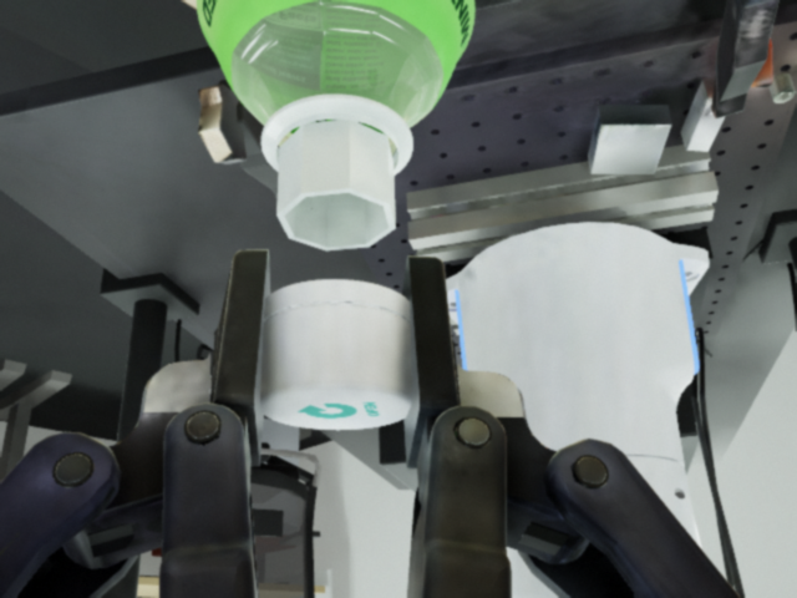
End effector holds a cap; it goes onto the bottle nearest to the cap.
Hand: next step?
Move the cap 2 mm toward the camera. Then slide it straight on.
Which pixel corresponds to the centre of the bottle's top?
[337, 221]
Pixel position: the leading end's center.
[337, 310]
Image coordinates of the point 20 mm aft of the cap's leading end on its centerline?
[336, 408]
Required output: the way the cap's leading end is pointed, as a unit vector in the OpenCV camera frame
[-0.02, -0.91, 0.41]
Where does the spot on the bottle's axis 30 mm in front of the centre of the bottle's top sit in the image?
[337, 358]
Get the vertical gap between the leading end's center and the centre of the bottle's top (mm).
19 mm
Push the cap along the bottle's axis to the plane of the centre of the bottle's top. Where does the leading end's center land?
[337, 227]
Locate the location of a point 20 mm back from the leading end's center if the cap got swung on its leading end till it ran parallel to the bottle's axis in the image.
[338, 407]
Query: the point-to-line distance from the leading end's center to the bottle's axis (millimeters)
2 mm
